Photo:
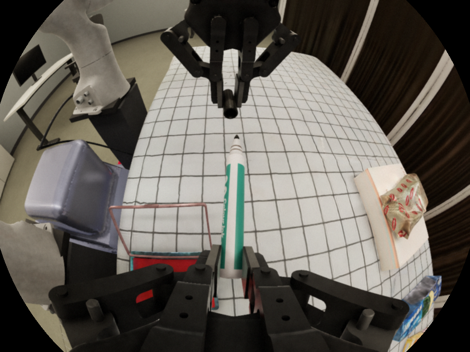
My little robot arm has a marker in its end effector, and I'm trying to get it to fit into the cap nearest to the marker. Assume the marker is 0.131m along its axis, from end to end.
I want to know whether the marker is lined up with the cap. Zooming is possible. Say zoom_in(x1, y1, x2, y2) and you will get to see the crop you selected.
zoom_in(180, 70, 280, 170)
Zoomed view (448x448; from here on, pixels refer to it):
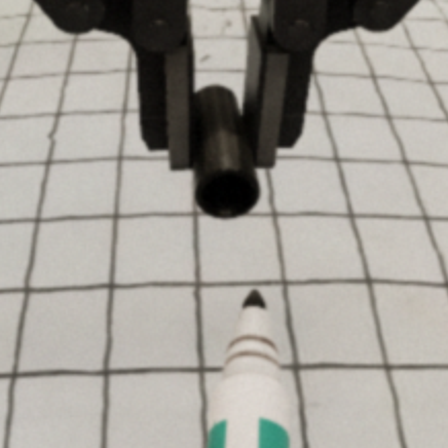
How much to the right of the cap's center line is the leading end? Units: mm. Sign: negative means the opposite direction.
2.7
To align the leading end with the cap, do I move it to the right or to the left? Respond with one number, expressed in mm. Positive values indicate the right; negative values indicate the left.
-2.7
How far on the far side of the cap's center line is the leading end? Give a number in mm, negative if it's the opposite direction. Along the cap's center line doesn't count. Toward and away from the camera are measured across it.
8.1
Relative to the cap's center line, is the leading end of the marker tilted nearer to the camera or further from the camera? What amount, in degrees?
further, 1 deg
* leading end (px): (254, 290)
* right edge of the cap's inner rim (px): (254, 191)
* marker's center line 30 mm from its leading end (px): (250, 395)
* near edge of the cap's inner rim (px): (224, 175)
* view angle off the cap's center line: 39 deg
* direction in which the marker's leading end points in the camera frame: [0.04, -0.86, 0.51]
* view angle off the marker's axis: 45 deg
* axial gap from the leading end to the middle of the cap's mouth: 25.9 mm
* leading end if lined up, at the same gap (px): (239, 267)
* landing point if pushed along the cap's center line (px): (242, 218)
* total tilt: 8 deg
